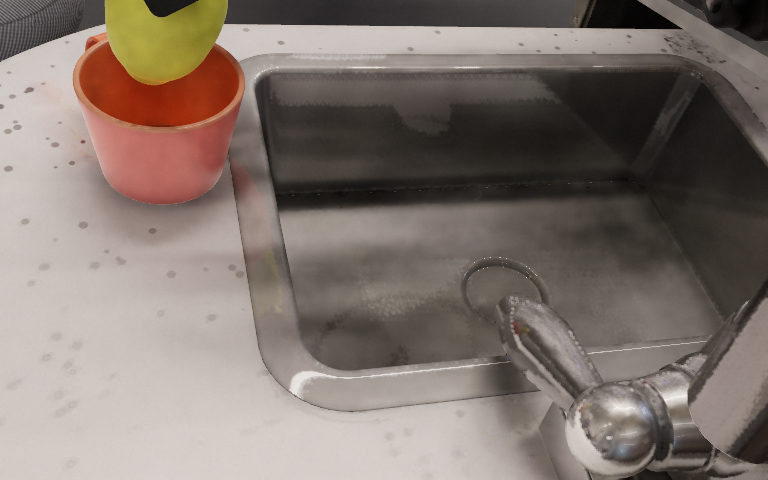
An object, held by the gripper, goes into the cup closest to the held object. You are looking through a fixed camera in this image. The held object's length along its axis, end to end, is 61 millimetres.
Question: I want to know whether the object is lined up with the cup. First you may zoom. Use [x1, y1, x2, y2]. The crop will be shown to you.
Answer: [0, 0, 320, 320]
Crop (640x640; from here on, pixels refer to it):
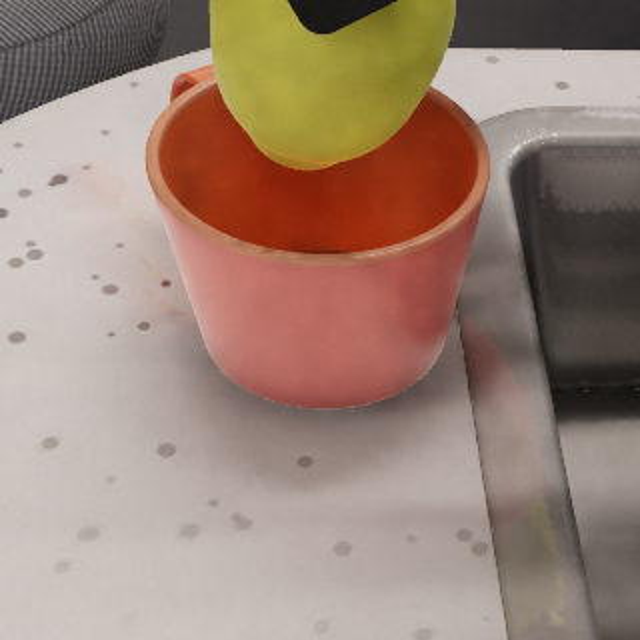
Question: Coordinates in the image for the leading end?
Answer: [294, 151]
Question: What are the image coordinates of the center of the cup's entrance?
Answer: [321, 152]
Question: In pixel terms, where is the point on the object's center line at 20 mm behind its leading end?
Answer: [317, 57]
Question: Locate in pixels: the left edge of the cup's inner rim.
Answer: [157, 150]
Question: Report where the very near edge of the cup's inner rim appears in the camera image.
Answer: [325, 252]
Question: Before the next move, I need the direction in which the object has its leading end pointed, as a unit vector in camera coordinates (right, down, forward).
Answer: [-0.36, 0.65, 0.67]
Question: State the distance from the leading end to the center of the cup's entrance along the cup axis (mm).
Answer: 0.6 mm
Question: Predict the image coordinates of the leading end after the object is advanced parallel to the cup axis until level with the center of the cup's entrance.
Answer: [295, 154]
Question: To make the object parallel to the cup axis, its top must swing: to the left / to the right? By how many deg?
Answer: left, 12 degrees
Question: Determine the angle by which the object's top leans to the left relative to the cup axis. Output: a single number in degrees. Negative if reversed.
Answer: -12
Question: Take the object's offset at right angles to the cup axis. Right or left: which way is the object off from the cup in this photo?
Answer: It's off to the left.
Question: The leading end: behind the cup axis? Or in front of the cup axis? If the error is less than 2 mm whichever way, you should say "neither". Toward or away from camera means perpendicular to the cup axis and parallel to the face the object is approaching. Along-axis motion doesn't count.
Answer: neither
